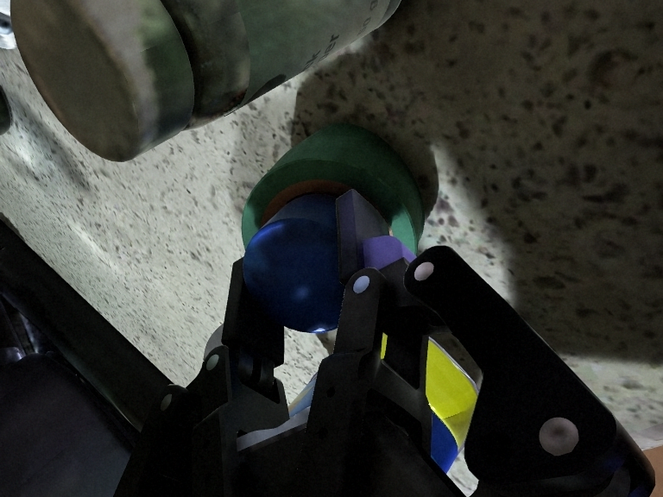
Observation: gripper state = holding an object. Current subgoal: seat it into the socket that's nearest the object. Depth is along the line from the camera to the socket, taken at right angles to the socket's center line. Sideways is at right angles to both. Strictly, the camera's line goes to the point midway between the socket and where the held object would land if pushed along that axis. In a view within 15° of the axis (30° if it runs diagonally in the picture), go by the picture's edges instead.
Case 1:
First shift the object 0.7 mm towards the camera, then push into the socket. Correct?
No. That move goes the wrong way. Swing the object's tail end 4.5° right and 3.6° away from the camera, pivoting on its leading end. Shift the object 0.7 mm away from the camera. Then push it straight in.

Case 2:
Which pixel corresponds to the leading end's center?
[324, 247]

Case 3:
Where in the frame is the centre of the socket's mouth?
[325, 244]

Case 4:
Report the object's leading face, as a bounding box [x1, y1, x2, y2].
[271, 192, 379, 296]

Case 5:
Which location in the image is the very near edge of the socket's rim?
[348, 197]

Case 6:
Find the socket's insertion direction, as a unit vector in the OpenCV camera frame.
[0.22, -0.48, 0.85]

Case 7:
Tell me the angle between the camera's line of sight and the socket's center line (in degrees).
32.1

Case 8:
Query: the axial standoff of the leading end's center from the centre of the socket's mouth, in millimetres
3.1

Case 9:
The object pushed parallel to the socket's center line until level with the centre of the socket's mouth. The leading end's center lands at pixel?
[326, 242]

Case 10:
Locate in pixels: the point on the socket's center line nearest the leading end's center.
[323, 248]
